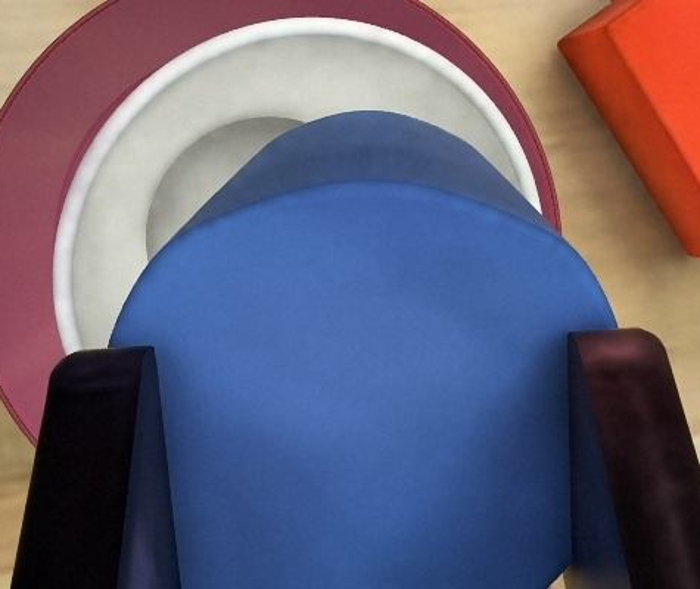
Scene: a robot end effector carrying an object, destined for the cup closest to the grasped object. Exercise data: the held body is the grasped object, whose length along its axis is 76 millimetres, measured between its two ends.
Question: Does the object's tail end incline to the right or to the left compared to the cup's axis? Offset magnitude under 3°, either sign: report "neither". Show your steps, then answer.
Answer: Leading end at (370, 243)
50 mm back along its center line: (380, 338)
If it were straight, that would be at (458, 275)
The difference has a component of 76.2 px to the left
At about 9.99 px/mm, that's 76.2 / 9.99 = 7.6 mm
Its tail end leans asin(7.6 / 50) = 9° that way, so its leading end points to the right
Final answer: left

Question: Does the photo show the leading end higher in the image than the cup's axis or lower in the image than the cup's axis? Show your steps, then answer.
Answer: Leading end at (370, 243), cup at (310, 266)
Gap along the axis ≈ 21.8 mm
Pushed straight in, it lands at (347, 234)
Its miss has a component of 31.5 px toward the top of the picture
Scale that way ≈ 6.16 px/mm
Offset = 31.5 / 6.16 = 5.1 mm
Final answer: higher

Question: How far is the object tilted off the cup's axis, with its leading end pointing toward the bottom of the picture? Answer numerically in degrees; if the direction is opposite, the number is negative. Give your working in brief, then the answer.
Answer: Leading end at (370, 243)
50 mm back along its center line: (380, 338)
If it were straight, that would be at (458, 275)
The difference has a component of 61.5 px toward the bottom of the picture
At about 10.14 px/mm, that's 61.5 / 10.14 = 6.1 mm
Its tail end leans asin(6.1 / 50) = 7° that way, so its leading end points toward the top of the picture
Final answer: -7
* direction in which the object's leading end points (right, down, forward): [-0.08, -0.23, 0.97]
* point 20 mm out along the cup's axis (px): (327, 278)
